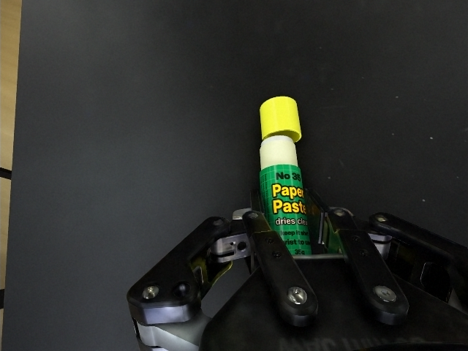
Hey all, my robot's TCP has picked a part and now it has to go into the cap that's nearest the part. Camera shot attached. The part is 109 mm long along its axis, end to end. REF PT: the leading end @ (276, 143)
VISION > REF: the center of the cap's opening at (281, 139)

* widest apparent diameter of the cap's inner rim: 36 px
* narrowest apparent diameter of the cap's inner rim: 15 px
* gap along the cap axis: 4 mm
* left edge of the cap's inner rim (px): (264, 141)
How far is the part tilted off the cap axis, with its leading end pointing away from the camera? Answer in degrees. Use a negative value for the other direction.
4
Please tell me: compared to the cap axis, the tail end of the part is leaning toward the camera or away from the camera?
toward
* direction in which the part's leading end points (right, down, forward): [-0.02, -0.93, 0.37]
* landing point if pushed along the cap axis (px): (276, 138)
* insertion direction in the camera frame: [-0.04, -0.95, 0.30]
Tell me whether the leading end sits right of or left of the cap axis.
left
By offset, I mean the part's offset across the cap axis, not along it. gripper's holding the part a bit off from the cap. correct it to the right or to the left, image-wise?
to the right
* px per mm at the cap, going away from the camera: 0.6
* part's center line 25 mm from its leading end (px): (279, 172)
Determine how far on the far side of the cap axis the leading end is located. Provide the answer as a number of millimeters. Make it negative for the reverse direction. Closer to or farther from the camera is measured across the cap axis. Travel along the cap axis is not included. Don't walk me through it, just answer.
-2
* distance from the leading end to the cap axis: 4 mm
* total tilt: 4°
